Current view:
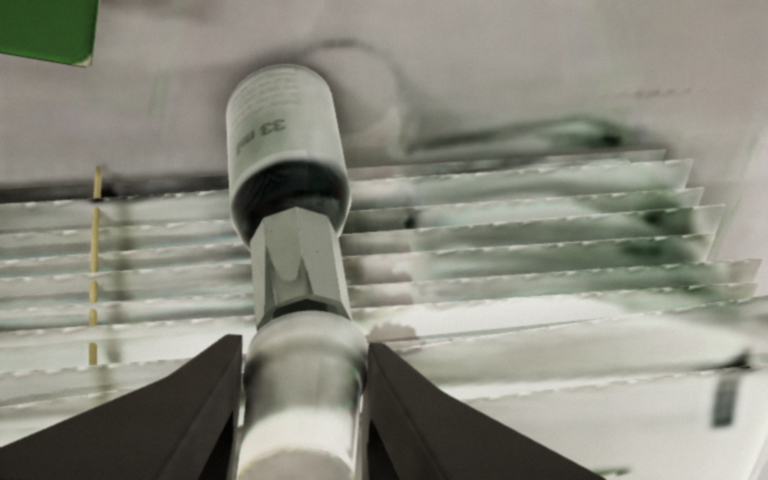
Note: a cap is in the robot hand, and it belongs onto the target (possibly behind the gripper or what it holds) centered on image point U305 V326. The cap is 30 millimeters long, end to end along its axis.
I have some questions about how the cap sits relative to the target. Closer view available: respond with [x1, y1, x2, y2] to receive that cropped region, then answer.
[200, 180, 500, 480]
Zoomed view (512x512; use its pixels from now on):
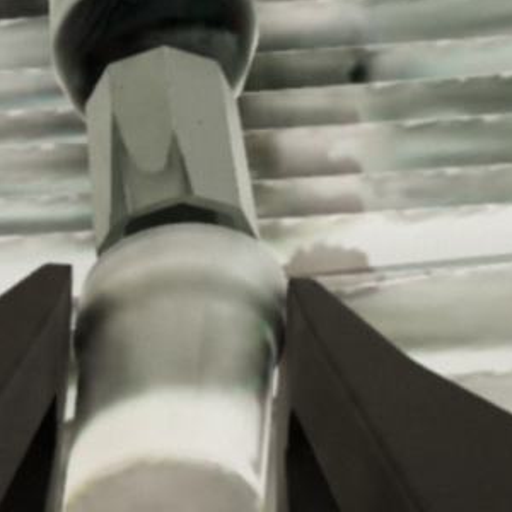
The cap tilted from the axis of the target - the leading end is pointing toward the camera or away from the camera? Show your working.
Leading end at [184, 292]
20 mm back along its center line: [170, 438]
If it were straight, that would be at [205, 450]
The difference has a component of 13.5 px toward the camera
At about 6.16 px/mm, that's 13.5 / 6.16 = 2.2 mm
Its tail end leans asin(2.2 / 20) = 6° that way, so its leading end points away from the camera
Final answer: Away
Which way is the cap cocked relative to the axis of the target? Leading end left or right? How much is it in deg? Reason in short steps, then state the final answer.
Leading end at [184, 292]
20 mm back along its center line: [170, 438]
If it were straight, that would be at [205, 450]
The difference has a component of 33.0 px left
At about 10.53 px/mm, that's 33.0 / 10.53 = 3.1 mm
Its tail end leans asin(3.1 / 20) = 9° that way, so its leading end points right
Final answer: Right, 9°
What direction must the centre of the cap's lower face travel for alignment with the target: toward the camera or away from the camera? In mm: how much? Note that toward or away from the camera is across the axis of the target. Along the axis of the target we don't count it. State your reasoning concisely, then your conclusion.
Leading end at [184, 292], target at [179, 250]
Gap along the axis ≈ 3.6 mm
Pushed straight on, it lands at [180, 267]
Its miss has a component of 16.6 px away from the camera
Scale that way ≈ 6.29 px/mm
Offset = 16.6 / 6.29 = 2.6 mm
Final answer: Toward, 2.6 mm
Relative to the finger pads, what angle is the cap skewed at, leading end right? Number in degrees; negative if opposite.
2
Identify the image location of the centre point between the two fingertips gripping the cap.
[177, 324]
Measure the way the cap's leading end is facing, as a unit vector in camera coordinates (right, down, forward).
[0.00, -0.60, 0.80]
